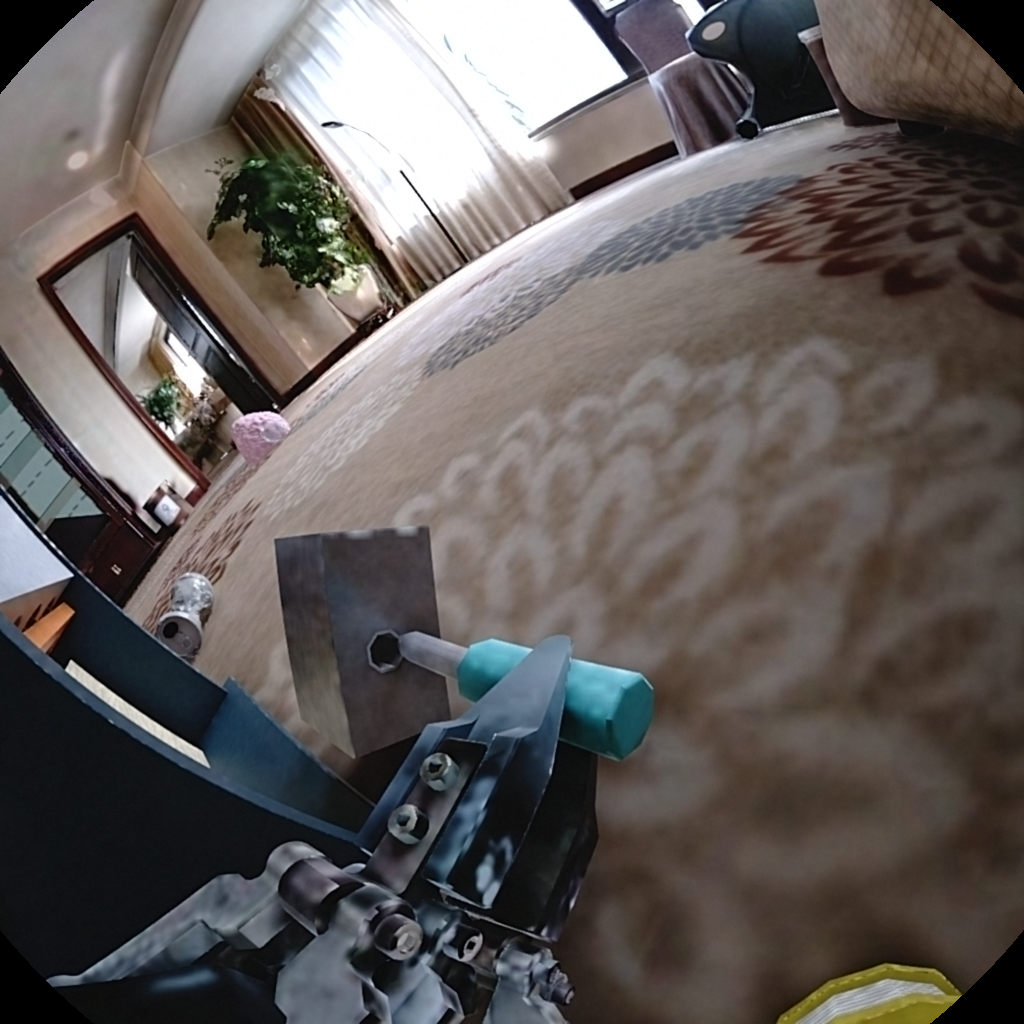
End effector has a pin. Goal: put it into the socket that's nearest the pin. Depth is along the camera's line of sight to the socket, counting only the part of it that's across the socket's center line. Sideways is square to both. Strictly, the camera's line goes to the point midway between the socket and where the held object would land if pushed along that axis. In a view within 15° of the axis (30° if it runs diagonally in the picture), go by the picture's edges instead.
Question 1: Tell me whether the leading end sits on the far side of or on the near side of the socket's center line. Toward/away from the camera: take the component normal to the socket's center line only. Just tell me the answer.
Far side

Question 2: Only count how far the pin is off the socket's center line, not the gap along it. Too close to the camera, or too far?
Too far.

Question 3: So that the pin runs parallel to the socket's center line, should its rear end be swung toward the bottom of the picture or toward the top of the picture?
Up

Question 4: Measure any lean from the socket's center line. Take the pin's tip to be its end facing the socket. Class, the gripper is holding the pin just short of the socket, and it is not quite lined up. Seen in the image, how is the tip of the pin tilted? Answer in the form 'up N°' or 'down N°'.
up 5°

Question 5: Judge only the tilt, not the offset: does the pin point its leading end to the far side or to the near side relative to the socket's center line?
Far side

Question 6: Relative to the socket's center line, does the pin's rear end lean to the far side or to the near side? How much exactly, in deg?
Near side, 2°
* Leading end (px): (403, 642)
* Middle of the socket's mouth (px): (386, 651)
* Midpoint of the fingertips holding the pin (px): (577, 661)
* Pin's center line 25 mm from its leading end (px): (447, 659)
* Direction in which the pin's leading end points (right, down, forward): [-0.69, 0.03, 0.72]
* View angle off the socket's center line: 33°
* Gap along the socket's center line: 1.8 mm
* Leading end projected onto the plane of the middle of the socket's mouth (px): (400, 641)
